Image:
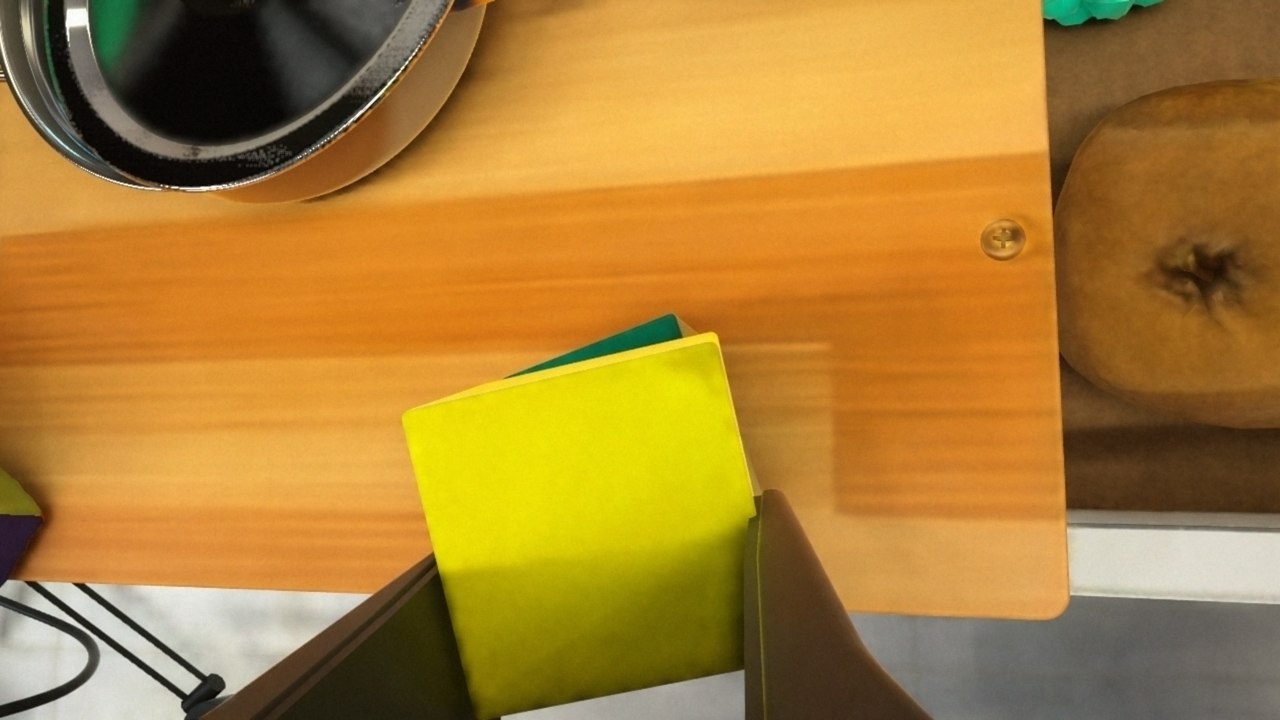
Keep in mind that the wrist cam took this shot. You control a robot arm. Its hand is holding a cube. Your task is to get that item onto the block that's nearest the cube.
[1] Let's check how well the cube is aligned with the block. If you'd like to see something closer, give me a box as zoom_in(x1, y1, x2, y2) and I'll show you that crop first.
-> zoom_in(350, 150, 920, 720)
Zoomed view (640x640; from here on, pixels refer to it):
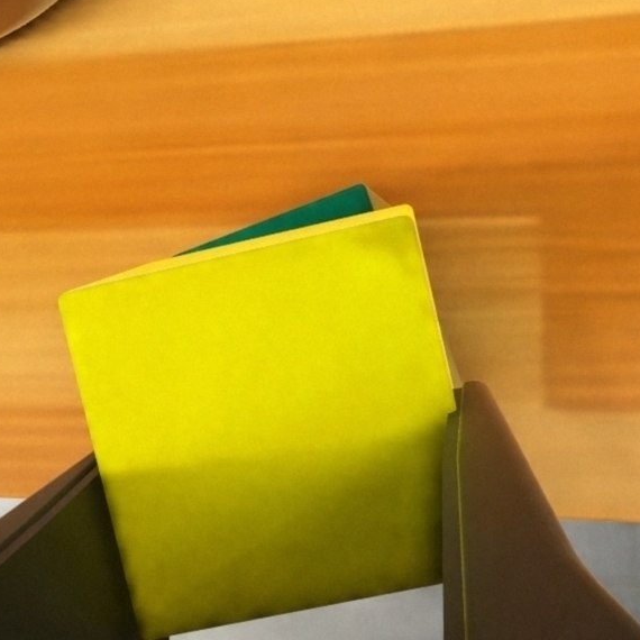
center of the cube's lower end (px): (308, 366)
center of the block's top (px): (295, 321)
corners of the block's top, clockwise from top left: (166, 253), (364, 179), (435, 394), (225, 462)
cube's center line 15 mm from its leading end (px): (292, 397)
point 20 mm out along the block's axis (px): (243, 313)
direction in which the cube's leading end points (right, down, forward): [0.08, -0.06, 0.99]
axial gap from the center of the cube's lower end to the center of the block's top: 21.7 mm
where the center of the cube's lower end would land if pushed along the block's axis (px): (354, 366)

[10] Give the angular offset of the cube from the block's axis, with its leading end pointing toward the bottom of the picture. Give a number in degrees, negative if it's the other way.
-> -10

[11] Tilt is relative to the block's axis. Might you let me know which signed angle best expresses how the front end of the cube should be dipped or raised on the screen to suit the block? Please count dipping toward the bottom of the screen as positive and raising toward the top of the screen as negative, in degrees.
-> +10°

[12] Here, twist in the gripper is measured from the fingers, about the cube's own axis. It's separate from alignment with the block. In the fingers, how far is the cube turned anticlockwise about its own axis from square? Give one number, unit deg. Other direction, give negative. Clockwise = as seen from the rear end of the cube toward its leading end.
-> 1

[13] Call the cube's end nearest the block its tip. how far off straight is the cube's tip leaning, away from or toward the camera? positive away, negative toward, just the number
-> +11°

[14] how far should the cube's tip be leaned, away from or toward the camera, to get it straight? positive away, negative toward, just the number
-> -11°

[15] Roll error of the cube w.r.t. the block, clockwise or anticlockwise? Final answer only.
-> clockwise

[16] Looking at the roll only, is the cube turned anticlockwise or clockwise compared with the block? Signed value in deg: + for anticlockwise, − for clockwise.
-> -7

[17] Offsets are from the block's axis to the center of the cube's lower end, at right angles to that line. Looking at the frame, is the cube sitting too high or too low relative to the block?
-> Too low

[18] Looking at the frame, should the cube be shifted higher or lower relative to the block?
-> Higher

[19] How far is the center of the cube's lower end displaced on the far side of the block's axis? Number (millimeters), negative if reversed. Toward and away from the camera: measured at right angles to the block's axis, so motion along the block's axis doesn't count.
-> -8.6

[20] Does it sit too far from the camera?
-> No.
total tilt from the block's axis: 15°
